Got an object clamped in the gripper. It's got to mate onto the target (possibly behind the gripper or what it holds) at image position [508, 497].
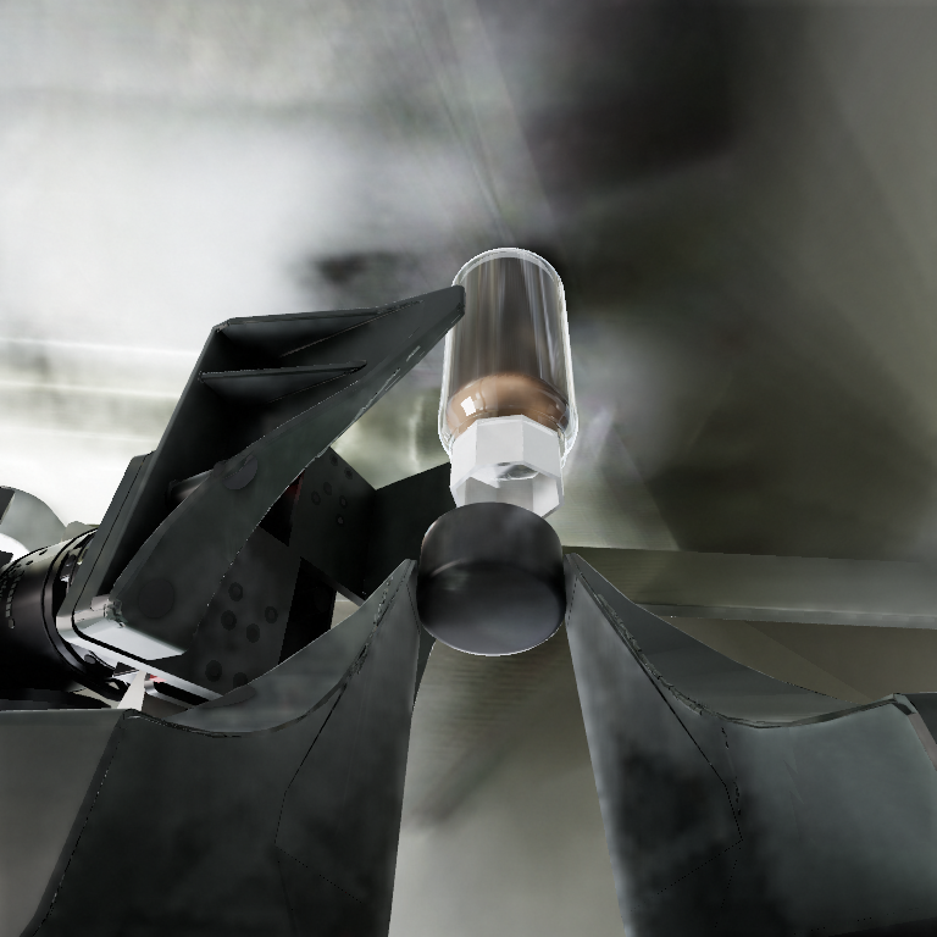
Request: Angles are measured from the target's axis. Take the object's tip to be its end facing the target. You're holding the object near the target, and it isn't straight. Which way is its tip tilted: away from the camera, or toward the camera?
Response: away

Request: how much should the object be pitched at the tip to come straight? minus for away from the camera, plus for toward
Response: +14°

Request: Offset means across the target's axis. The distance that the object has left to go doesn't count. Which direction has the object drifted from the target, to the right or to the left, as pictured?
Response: It has drifted to the left.

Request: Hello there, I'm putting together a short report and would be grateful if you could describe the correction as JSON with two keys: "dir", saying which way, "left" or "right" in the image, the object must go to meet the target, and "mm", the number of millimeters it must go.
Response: {"dir": "right", "mm": 4}

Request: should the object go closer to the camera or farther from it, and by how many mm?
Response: closer to the camera, 7 mm

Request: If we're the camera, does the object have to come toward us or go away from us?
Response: toward us
